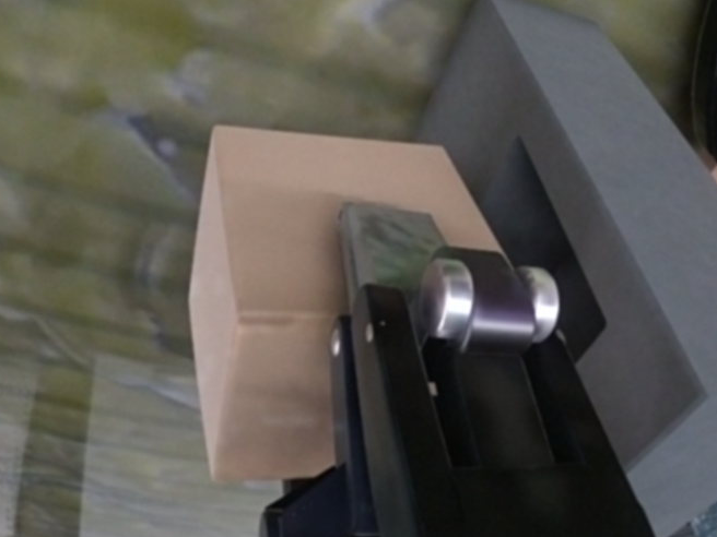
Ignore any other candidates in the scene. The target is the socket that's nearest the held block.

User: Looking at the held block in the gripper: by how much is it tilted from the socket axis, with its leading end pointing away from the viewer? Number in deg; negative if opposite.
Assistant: 2
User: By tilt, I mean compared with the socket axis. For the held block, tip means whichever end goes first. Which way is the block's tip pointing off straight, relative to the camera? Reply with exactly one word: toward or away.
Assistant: away
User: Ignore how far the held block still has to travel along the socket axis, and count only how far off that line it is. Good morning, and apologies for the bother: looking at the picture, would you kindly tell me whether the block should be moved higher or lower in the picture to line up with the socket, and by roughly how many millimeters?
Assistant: Higher, by 0.9 mm
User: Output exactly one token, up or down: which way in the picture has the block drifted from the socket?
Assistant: down
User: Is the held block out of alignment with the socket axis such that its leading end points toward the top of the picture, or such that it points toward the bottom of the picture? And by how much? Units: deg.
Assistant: 7° up
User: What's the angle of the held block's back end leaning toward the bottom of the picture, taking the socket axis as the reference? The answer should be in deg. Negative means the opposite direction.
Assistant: 7
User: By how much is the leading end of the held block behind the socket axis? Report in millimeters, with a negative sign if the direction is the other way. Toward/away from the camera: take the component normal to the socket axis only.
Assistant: 15.2
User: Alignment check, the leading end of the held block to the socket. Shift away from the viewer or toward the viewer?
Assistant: toward
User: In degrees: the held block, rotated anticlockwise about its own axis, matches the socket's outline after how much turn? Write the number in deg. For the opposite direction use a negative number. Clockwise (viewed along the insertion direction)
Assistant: -4
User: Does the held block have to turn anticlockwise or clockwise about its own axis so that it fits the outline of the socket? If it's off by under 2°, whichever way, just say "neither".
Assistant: clockwise
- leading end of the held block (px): [445, 305]
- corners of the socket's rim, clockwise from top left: [518, 132], [608, 324], [476, 477], [428, 294]
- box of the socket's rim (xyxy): [428, 132, 608, 477]
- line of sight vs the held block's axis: 63°
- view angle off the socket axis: 61°
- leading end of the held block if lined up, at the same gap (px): [472, 304]
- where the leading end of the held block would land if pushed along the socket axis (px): [470, 308]
